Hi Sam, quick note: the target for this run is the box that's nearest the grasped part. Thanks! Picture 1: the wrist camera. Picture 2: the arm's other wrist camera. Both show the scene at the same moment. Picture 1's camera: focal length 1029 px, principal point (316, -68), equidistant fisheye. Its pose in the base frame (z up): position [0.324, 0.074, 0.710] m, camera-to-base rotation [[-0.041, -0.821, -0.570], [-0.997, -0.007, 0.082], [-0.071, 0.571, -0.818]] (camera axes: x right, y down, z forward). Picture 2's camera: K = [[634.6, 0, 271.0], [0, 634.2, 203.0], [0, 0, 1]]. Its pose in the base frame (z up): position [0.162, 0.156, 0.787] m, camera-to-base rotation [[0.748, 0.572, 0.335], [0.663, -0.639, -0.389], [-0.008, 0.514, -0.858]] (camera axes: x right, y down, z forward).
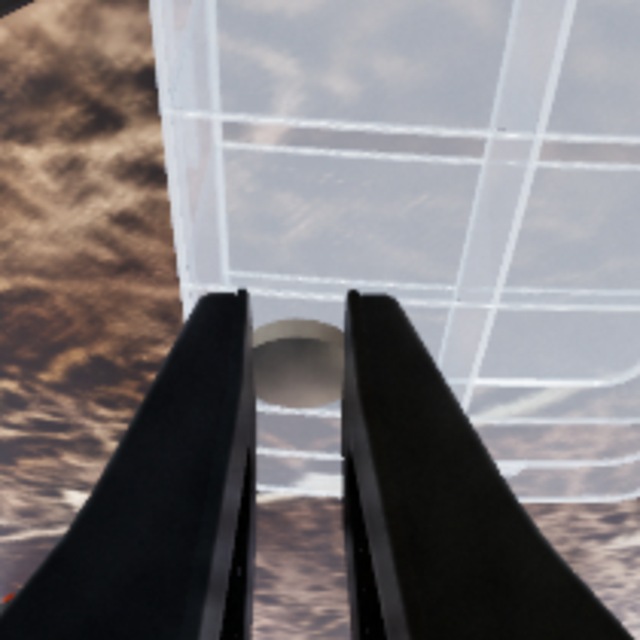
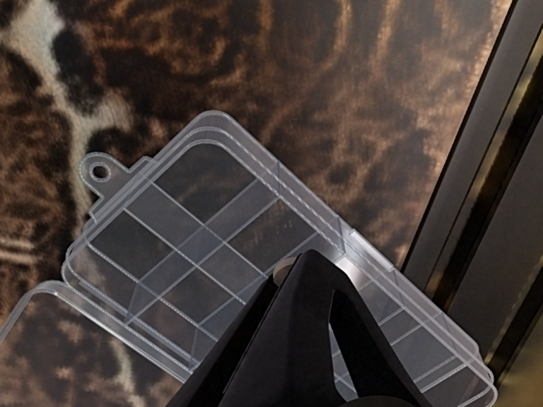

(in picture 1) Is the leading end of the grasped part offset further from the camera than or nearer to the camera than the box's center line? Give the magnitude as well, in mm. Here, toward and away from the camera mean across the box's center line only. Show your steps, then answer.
Picture 1: leading end at (298, 347), box at (345, 221)
Picture 2: leading end at (295, 270), box at (332, 312)
Let g be the gap along the axis, d the offset away from picture 1's camera, and s the offset to the right in picture 1
s ≈ -3.4 mm
In picture 1 it looks 13.5 mm out along the axis: 0.78 g + 0.63 d + 0.01 s = 13.5
In picture 2 it looks -11.8 mm out along the axis: 0.65 g - 0.61 d + 0.44 s = -11.8
Solving: g = 2.0 mm, d = 19.0 mm
So: 19.0 mm further
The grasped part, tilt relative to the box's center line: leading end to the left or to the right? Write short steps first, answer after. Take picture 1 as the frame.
Leading end at (298, 347)
10 mm back along its center line: (297, 425)
If it were straight, that would be at (290, 432)
The difference has a component of 6.4 px to the right
At about 10.47 px/mm, that's 6.4 / 10.47 = 0.6 mm
Its rear end leans asin(0.6 / 10) = 3° that way, so its leading end points to the left
So: Left
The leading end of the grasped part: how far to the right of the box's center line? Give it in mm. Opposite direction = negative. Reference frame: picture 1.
-3.4
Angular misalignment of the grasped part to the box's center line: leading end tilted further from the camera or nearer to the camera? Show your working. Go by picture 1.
Leading end at (298, 347)
10 mm back along its center line: (297, 425)
If it were straight, that would be at (290, 432)
The difference has a component of 6.2 px nearer to the camera
At about 4.62 px/mm, that's 6.2 / 4.62 = 1.3 mm
Its rear end leans asin(1.3 / 10) = 7° that way, so its leading end points further from the camera
So: Further
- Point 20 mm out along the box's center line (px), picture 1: (331, 416)
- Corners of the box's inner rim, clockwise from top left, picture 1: (170, 115), (533, 139), (491, 304), (188, 283)
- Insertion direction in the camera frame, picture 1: [0.07, -0.57, 0.82]
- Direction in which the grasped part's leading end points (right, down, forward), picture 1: [0.00, -0.46, 0.89]
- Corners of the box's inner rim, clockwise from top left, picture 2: (263, 317), (344, 256), (401, 307), (321, 362)
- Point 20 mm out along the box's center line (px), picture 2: (337, 364)
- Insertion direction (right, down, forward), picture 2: [0.01, -0.51, 0.86]
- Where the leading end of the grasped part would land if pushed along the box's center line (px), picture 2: (295, 265)
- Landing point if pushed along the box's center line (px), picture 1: (300, 330)
